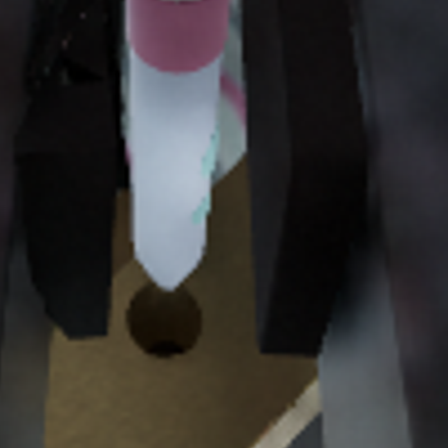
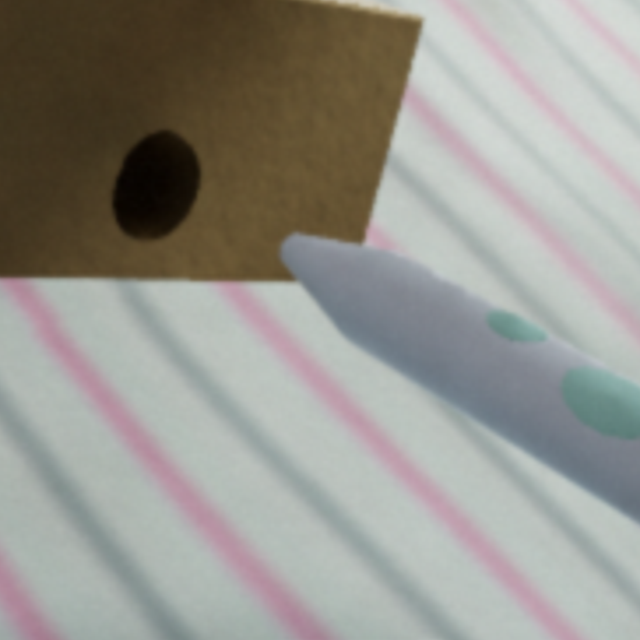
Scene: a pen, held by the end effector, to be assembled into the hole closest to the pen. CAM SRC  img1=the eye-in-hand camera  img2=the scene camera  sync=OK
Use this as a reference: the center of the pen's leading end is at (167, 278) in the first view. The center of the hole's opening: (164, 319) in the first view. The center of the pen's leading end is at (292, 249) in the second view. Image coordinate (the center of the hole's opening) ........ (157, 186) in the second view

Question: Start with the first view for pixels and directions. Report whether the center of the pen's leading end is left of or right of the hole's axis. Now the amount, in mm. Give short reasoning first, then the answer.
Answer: Leading end at (167, 278), hole at (164, 319)
Gap along the axis ≈ 20.2 mm
Pushed straight in, it lands at (168, 318)
Its miss has a component of 4.4 px right
Scale that way ≈ 6.63 px/mm
Offset = 4.4 / 6.63 = 0.7 mm
=> 0.7 mm right

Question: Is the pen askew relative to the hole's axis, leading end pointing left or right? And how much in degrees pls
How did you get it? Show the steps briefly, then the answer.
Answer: Leading end at (167, 278)
50 mm back along its center line: (174, 95)
If it were straight, that would be at (161, 131)
The difference has a component of 14.3 px right
At about 9.78 px/mm, that's 14.3 / 9.78 = 1.5 mm
Its rear end leans asin(1.5 / 50) = 2° that way, so its leading end points left
=> 2 degrees left

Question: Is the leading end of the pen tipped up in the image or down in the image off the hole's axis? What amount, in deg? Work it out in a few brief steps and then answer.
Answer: Leading end at (167, 278)
50 mm back along its center line: (174, 95)
If it were straight, that would be at (161, 131)
The difference has a component of 37.3 px up in the image
At about 9.19 px/mm, that's 37.3 / 9.19 = 4.1 mm
Its rear end leans asin(4.1 / 50) = 5° that way, so its leading end points down in the image
=> 5 degrees down

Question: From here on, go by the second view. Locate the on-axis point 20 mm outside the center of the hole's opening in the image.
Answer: (294, 252)

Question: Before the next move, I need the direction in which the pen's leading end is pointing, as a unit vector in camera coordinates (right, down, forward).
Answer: [-0.58, -0.33, 0.75]

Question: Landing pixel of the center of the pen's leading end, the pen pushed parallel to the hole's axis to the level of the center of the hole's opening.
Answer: (153, 182)
